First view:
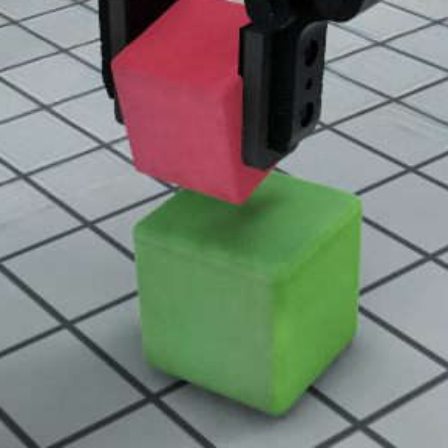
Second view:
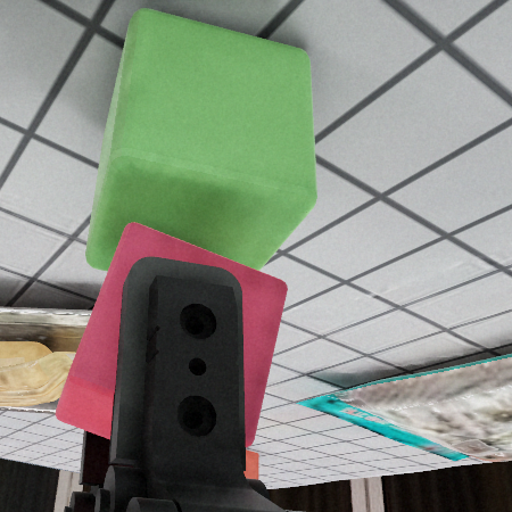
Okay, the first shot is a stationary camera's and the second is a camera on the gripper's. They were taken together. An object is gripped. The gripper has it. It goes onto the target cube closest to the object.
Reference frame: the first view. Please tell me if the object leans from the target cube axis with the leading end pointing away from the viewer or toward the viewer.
Away

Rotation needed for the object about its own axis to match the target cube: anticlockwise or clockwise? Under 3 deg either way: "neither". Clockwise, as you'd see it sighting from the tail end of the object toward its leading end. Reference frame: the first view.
neither

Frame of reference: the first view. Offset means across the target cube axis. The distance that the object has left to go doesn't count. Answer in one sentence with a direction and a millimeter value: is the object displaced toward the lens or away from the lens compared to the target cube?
It is displaced 2.8 mm away from the lens.
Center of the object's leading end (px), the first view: x=222, y=150
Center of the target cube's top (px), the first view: x=248, y=208
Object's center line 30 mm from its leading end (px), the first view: x=207, y=59
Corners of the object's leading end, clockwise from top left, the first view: x=204, y=98, x=310, y=129, x=241, y=209, x=133, y=172
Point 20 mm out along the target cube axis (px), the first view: x=246, y=144
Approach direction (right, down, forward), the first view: [0.04, 0.80, 0.60]
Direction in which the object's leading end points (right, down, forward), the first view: [0.13, 0.67, 0.73]
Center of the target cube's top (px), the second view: x=187, y=242
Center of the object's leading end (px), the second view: x=186, y=285
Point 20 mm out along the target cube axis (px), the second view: x=182, y=311
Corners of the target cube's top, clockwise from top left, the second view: x=115, y=162, x=317, y=206, x=237, y=298, x=86, y=270
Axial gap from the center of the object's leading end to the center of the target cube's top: 16.8 mm
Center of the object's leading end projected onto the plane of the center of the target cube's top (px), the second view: x=190, y=225
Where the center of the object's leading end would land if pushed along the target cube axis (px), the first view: x=224, y=203

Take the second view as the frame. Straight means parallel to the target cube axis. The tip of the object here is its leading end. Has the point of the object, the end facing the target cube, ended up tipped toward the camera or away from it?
Away from it
